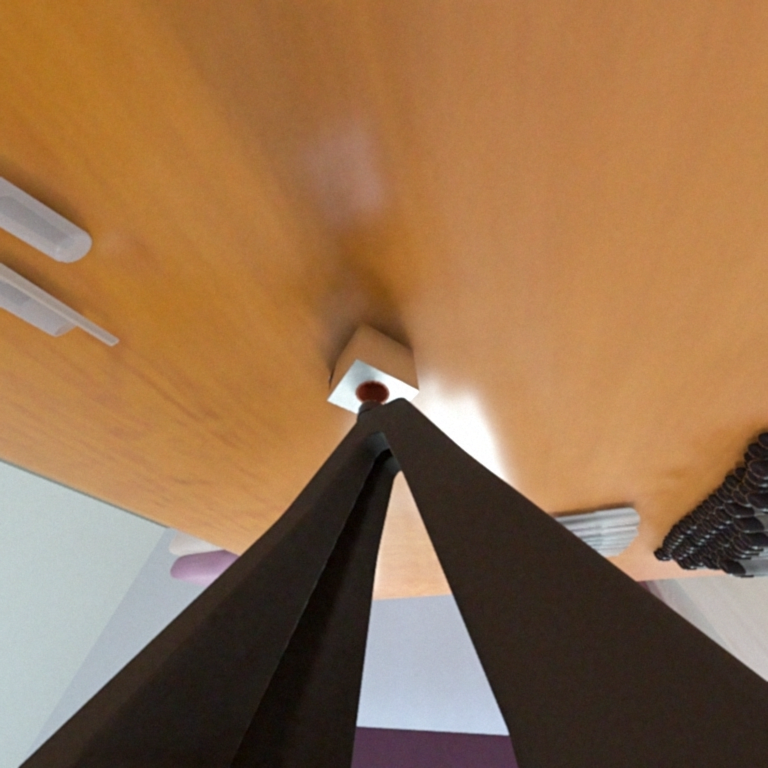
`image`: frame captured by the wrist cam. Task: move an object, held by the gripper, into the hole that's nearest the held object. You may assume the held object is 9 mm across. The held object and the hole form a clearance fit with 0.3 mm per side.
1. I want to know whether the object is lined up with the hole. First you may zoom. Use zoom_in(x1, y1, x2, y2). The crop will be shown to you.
zoom_in(310, 360, 410, 460)
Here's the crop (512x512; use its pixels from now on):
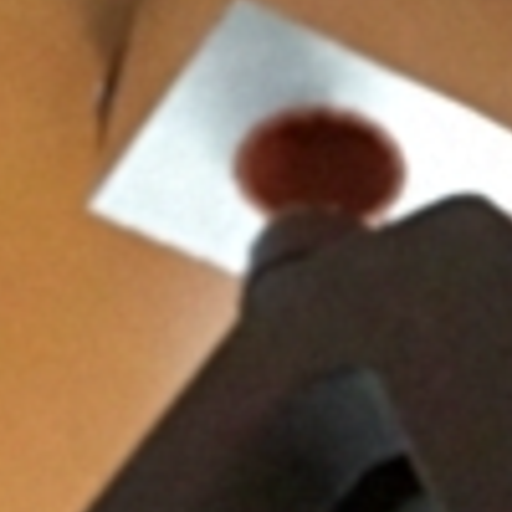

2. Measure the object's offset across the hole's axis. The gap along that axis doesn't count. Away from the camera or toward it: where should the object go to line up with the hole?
Toward it

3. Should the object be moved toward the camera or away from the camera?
toward the camera

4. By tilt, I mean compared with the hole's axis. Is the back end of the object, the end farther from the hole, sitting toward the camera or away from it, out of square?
Toward the camera

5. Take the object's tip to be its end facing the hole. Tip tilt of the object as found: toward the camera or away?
As found, the tip is tilted 10° away from the camera.

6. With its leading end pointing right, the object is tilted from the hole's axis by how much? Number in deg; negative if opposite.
1

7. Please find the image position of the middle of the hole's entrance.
[321, 173]

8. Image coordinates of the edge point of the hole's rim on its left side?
[243, 169]

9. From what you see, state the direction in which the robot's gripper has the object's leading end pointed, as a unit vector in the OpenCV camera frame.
[0.00, -0.51, 0.86]

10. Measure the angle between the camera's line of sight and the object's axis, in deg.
36 deg

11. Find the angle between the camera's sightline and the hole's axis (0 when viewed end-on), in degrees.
43 deg

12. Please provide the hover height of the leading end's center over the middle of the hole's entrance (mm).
3 mm

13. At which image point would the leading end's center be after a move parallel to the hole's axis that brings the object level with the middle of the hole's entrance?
[318, 218]
